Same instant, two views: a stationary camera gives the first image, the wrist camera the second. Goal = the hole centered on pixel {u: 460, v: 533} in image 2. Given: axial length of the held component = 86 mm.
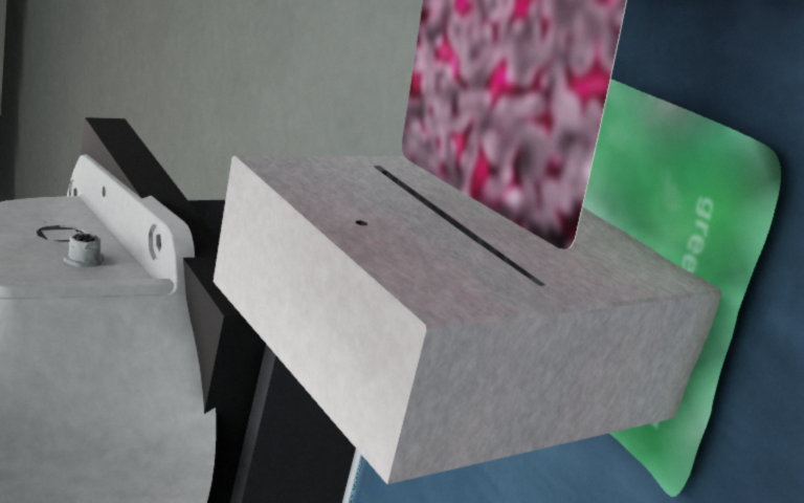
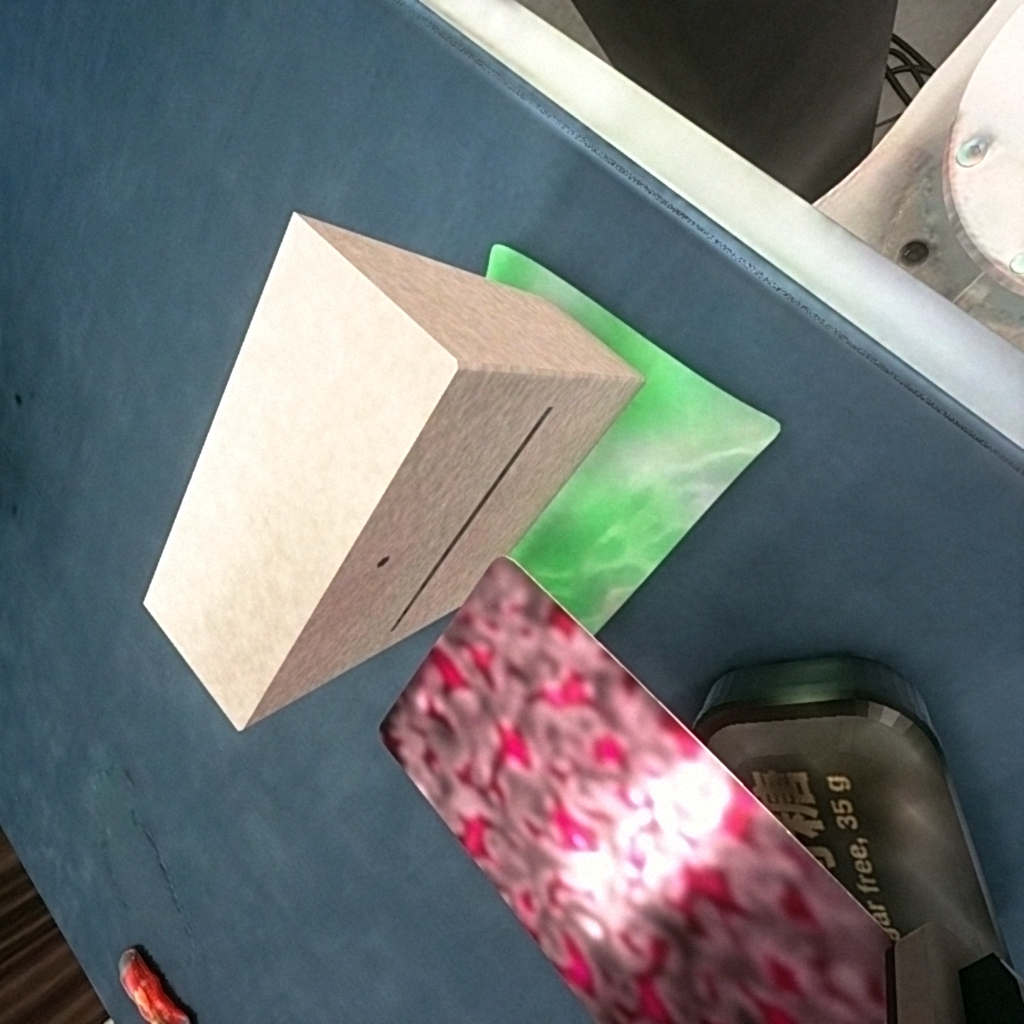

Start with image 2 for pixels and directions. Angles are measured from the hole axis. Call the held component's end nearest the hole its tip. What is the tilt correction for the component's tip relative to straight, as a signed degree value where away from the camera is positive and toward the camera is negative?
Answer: -5°
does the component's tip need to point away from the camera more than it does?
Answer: no
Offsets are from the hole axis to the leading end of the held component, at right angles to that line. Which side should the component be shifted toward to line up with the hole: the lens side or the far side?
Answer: the lens side
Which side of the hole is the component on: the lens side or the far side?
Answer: the far side
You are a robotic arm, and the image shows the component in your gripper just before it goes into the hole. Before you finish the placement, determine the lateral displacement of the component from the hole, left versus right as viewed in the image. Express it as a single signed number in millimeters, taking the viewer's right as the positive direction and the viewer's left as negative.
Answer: -20 mm
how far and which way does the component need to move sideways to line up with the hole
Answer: 20 mm right
